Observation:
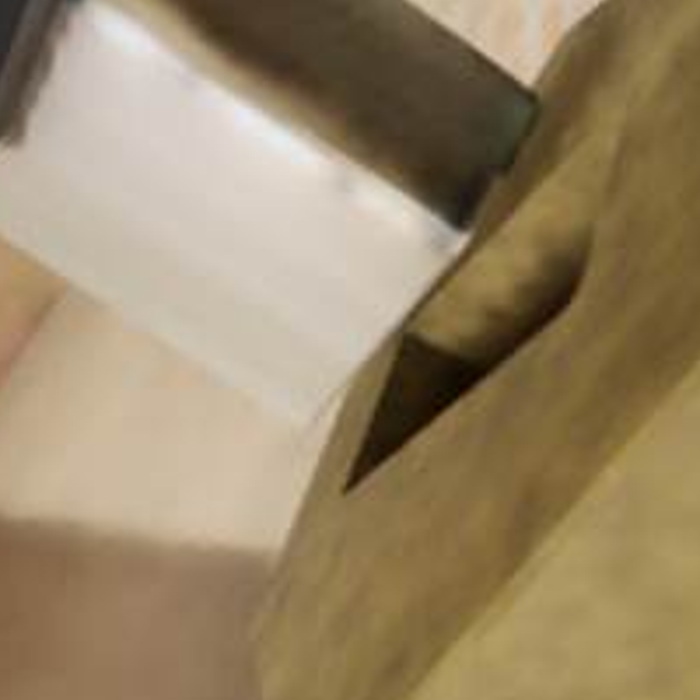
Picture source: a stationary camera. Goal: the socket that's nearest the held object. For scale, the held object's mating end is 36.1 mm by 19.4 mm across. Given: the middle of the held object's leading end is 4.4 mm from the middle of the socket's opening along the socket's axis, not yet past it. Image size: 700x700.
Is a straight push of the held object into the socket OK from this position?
No. Swing the held object's tail end 3.9° down in the image and 5.5° closer to the camera, pivoting on its leading end. Roll it 2.8° counterclockwise, as seen from its tail end. Shift the held object 5.6 mm closer to the camera. Then push it straight in.
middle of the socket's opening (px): (468, 317)
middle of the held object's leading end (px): (417, 279)
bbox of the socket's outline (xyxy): [340, 85, 633, 499]
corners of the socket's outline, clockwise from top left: (633, 85), (576, 303), (340, 499), (406, 326)
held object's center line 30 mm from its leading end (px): (125, 85)
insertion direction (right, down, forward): [0.87, 0.47, 0.15]
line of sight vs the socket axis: 76.1°
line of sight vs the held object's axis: 85.4°
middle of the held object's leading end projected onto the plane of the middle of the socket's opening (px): (459, 303)
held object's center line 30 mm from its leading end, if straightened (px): (106, 102)
